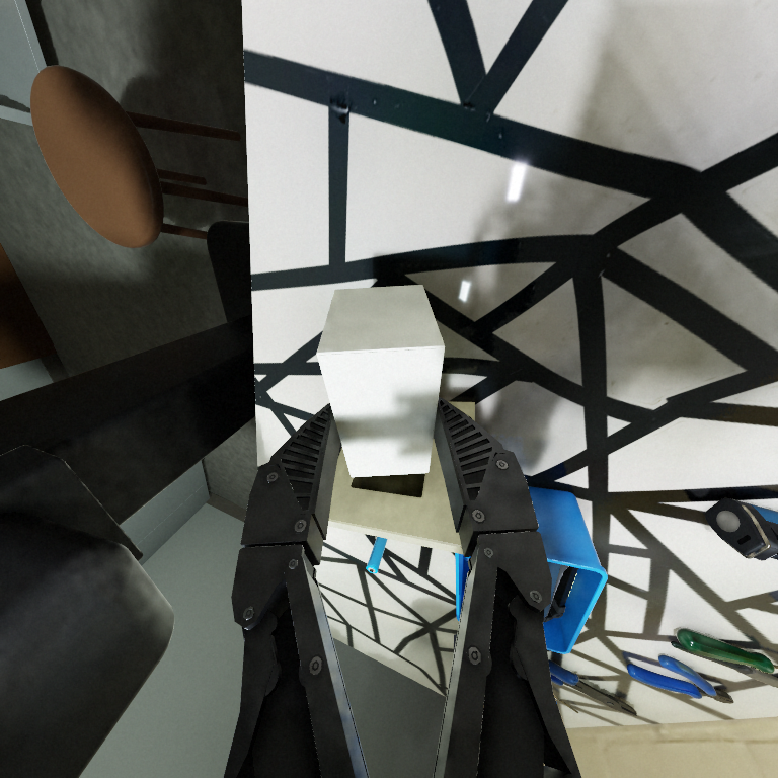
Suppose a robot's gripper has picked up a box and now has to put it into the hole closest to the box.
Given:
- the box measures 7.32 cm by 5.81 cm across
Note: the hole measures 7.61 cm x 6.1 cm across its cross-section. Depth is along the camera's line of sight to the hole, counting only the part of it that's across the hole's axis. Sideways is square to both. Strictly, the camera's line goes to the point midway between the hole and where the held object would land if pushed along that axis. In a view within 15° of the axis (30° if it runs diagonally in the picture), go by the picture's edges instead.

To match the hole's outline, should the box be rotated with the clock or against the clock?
with
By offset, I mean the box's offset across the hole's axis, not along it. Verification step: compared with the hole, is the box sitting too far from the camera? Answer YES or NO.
YES
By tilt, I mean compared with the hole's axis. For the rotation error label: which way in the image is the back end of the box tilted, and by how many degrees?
Right, 13°
